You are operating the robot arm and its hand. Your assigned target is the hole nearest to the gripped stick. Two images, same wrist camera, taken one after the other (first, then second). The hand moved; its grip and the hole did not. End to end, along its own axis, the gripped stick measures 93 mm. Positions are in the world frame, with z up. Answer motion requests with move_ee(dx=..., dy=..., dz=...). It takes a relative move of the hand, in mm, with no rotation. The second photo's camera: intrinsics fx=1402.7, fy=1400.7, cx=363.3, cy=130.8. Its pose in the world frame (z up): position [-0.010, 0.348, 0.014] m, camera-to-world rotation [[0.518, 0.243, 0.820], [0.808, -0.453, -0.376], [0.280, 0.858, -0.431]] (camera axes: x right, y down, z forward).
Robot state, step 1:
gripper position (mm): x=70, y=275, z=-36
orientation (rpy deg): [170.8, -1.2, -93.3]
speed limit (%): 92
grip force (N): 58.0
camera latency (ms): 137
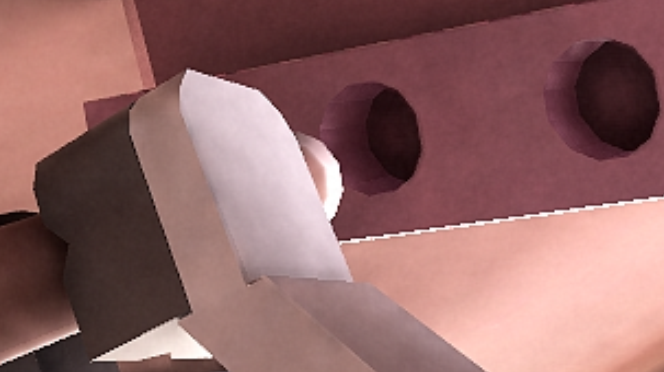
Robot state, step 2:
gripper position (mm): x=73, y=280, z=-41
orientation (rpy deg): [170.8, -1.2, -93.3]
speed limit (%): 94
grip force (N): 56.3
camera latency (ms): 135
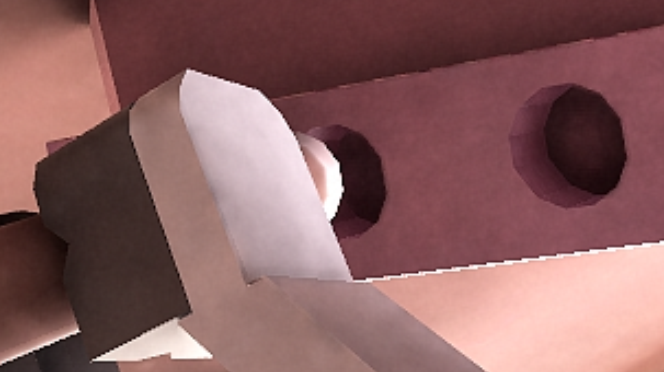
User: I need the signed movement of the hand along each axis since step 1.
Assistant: x=3, y=5, z=-5
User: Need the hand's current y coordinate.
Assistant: 280
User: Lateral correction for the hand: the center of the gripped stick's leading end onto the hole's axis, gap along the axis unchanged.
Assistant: move_ee(dx=0, dy=0, dz=1)
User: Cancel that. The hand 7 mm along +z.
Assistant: move_ee(dx=0, dy=0, dz=7)
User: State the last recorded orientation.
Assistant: [170.8, -1.2, -93.3]
